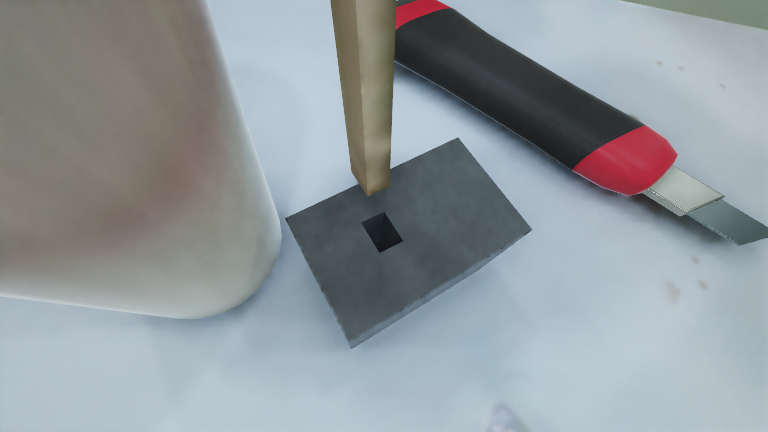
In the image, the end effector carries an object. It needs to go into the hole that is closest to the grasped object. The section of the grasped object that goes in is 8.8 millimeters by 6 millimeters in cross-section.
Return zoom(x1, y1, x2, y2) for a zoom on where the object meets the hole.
zoom(260, 70, 520, 330)
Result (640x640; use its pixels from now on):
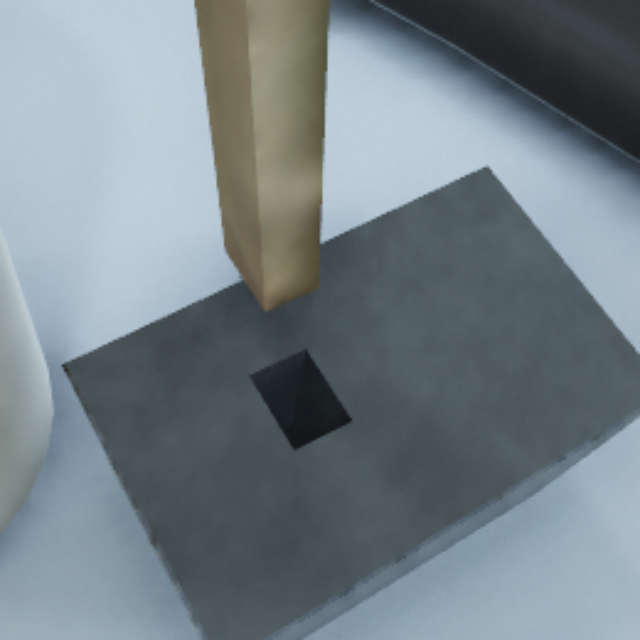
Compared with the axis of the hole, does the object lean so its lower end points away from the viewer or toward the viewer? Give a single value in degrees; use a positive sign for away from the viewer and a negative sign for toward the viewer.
-6.5
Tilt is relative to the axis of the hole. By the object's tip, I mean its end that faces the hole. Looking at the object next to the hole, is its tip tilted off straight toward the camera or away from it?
Its tip is tilted off toward the camera.
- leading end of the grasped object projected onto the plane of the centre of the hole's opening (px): [268, 311]
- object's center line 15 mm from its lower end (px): [266, 162]
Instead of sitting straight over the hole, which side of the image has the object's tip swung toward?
Right
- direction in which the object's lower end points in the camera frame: [-0.01, 0.52, 0.86]
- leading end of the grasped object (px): [271, 270]
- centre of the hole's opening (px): [300, 398]
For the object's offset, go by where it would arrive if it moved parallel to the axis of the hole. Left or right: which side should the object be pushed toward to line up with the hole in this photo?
right
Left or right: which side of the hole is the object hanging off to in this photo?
left
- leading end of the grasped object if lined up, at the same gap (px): [307, 364]
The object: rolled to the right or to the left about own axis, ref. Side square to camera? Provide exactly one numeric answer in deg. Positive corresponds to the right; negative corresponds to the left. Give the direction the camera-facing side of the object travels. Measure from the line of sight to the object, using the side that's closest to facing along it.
27.1
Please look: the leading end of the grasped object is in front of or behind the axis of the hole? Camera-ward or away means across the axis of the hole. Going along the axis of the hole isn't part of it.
behind
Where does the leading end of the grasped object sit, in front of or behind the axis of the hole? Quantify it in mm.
9.8 mm behind
